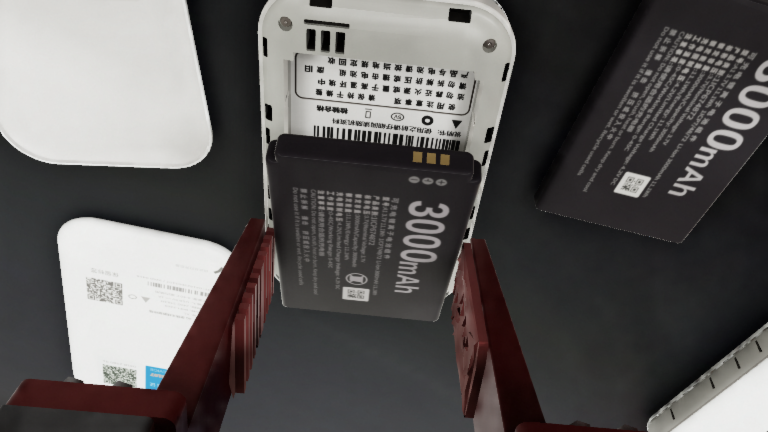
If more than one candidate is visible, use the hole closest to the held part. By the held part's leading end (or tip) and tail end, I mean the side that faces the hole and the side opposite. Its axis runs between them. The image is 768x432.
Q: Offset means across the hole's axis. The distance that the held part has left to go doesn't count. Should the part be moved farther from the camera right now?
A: No

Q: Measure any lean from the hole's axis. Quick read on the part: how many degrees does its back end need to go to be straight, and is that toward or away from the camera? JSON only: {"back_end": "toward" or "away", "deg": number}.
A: {"back_end": "toward", "deg": 13}

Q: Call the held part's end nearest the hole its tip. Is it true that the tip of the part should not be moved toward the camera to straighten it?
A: Yes

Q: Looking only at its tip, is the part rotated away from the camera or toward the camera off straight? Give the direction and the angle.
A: Toward the camera, 13°
